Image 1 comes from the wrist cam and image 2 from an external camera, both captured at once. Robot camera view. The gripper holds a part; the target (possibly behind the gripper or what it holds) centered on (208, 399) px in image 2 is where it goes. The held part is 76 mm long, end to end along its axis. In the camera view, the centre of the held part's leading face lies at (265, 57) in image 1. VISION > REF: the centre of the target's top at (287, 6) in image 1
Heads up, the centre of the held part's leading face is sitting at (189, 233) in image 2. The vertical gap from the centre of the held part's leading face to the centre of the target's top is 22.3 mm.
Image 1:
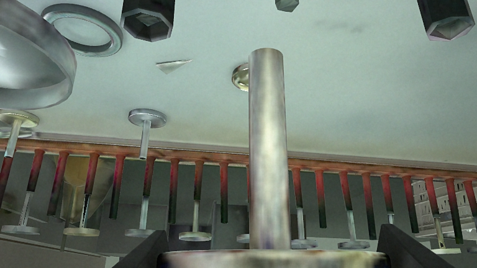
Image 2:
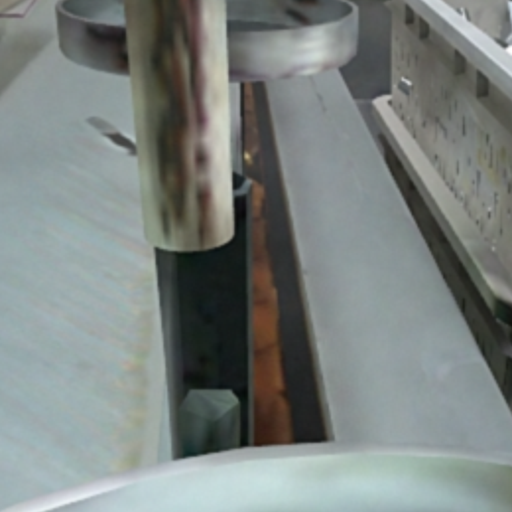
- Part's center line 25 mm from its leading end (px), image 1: (267, 122)
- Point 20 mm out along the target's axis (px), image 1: (288, 51)
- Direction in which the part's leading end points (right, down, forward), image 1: [0.00, -0.94, 0.34]
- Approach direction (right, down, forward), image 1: [0.03, -0.93, 0.36]
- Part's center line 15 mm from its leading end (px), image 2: (182, 126)
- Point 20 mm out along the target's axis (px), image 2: (202, 270)
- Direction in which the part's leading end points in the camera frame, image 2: [-0.02, 0.86, 0.52]
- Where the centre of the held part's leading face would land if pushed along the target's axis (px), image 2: (196, 373)
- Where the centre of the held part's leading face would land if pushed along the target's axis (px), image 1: (265, 6)
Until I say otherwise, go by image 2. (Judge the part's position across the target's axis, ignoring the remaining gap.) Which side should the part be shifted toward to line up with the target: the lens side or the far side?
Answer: the lens side
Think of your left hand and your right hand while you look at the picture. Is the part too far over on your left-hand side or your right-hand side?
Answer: It's too far over on the left-hand side.
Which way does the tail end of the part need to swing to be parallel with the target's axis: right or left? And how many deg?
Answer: 1° right
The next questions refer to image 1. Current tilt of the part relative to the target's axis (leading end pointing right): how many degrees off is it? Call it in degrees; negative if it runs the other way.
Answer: -1
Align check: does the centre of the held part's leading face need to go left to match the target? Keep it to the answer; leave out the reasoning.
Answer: No
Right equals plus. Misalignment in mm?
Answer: -7.9 mm
